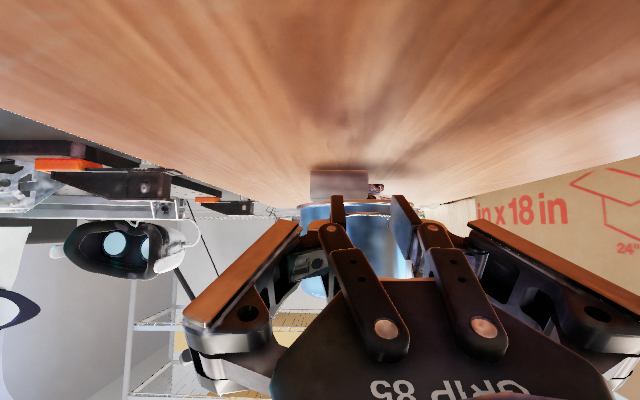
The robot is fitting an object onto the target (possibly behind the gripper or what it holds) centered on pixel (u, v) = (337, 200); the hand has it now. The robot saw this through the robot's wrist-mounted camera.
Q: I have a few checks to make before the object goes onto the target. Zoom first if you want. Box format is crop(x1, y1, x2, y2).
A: crop(240, 130, 430, 320)
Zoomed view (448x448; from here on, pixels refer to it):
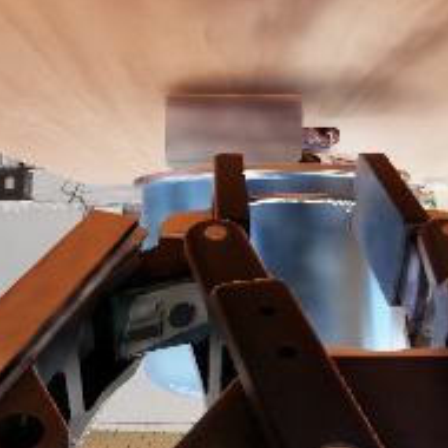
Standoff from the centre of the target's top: 5 mm
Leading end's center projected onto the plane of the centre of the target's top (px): (267, 164)
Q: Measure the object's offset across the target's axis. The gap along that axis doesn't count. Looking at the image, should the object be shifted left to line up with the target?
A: Yes
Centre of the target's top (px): (229, 165)
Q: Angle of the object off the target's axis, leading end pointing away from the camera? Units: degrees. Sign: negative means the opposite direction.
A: 0.5
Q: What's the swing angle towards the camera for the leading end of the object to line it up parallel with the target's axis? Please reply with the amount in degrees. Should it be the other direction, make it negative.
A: 0.5
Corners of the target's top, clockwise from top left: (163, 160), (302, 161), (288, 170), (165, 169)
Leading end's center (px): (267, 179)
